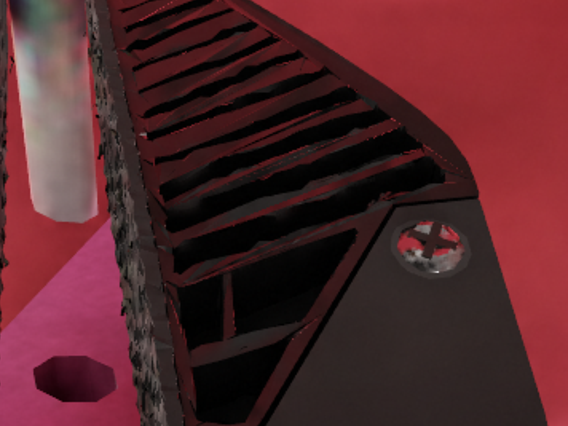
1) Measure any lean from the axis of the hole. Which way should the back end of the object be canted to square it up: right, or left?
It should be canted left.
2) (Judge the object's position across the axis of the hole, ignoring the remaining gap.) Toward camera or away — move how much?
5.2 mm toward the camera.
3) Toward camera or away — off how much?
5.2 mm away from the camera.
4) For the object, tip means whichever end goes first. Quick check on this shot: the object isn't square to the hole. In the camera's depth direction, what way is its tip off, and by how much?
Away from the camera, 8°
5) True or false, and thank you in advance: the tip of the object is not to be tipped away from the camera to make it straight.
True
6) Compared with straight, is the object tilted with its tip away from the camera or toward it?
It's tilted with its tip away from the camera.
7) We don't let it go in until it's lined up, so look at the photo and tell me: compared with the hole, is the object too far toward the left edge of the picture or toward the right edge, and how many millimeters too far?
Toward the right edge, 2.3 mm
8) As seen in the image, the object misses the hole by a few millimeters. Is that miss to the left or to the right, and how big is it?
To the right, 2.3 mm
